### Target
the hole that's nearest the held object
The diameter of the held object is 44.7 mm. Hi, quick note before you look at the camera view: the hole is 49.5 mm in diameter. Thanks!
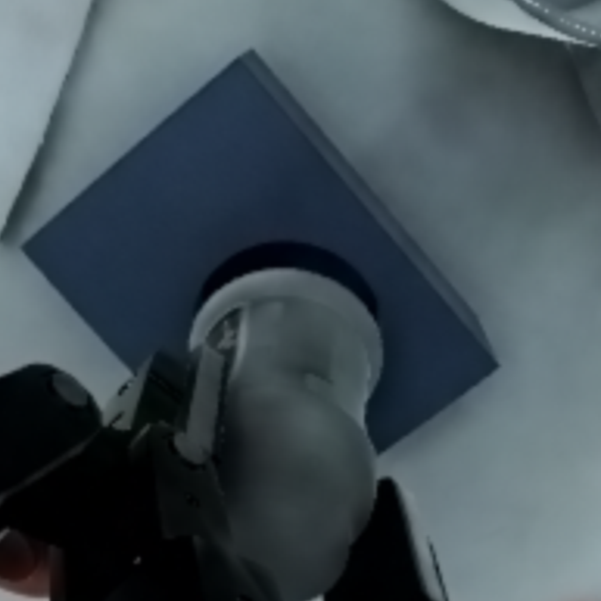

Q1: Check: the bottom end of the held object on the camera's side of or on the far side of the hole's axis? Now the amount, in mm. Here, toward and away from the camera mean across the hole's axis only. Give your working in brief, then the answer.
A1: Leading end at (285, 353), hole at (286, 332)
Gap along the axis ≈ 21.5 mm
Pushed straight in, it lands at (289, 320)
Its miss has a component of 12.9 px towards the camera
Scale that way ≈ 3.59 px/mm
Offset = 12.9 / 3.59 = 3.6 mm
Answer: Camera's side, 3.6 mm
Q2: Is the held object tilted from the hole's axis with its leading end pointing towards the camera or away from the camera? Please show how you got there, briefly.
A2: Leading end at (285, 353)
50 mm back along its center line: (270, 487)
If it were straight, that would be at (272, 462)
The difference has a component of 25.6 px away from the camera
At about 4.6 px/mm, that's 25.6 / 4.6 = 5.6 mm
Its back end leans asin(5.6 / 50) = 6° that way, so its leading end points towards the camera
Answer: Towards
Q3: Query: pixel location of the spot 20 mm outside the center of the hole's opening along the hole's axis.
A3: (282, 364)
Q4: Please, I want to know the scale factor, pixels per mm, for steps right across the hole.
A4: 3.9
